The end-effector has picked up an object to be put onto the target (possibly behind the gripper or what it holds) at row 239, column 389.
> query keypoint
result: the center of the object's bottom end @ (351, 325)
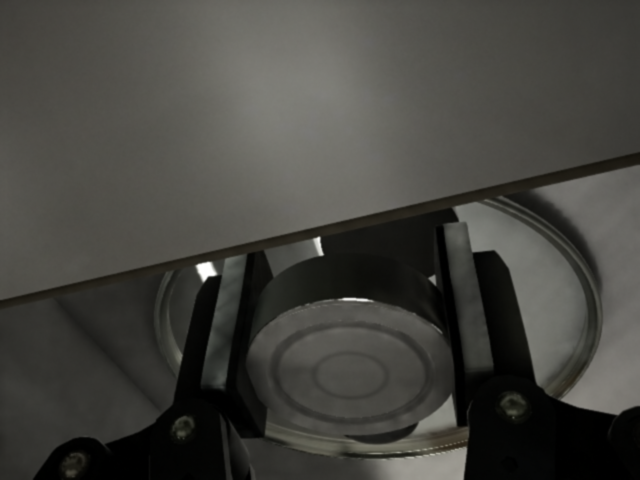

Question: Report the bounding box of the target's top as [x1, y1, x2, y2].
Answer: [319, 183, 461, 287]
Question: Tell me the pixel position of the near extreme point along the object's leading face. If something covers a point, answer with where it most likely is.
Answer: (345, 252)
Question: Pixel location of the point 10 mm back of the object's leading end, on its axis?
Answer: (350, 364)
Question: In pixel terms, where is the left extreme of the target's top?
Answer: (319, 242)
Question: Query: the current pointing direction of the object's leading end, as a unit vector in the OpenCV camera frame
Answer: [0.05, -0.64, 0.77]
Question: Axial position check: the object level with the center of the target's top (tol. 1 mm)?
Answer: No
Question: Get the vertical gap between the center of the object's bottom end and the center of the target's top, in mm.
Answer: 46
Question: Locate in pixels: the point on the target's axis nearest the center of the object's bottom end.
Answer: (399, 375)
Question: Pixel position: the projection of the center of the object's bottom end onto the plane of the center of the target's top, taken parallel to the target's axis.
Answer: (351, 191)
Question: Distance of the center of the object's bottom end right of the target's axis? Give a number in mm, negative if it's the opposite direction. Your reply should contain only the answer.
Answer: -10
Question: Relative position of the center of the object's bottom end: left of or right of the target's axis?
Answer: Left
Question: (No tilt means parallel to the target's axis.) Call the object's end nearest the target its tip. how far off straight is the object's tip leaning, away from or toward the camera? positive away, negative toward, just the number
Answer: +2.2°
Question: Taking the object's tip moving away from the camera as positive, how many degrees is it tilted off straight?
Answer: 2.2°
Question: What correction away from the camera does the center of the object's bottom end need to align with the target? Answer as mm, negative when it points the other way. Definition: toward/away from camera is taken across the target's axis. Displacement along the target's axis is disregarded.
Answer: 18
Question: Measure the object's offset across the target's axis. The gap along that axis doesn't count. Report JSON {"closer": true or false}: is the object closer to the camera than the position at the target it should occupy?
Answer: {"closer": true}
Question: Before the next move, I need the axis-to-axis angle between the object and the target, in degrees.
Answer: 2.2
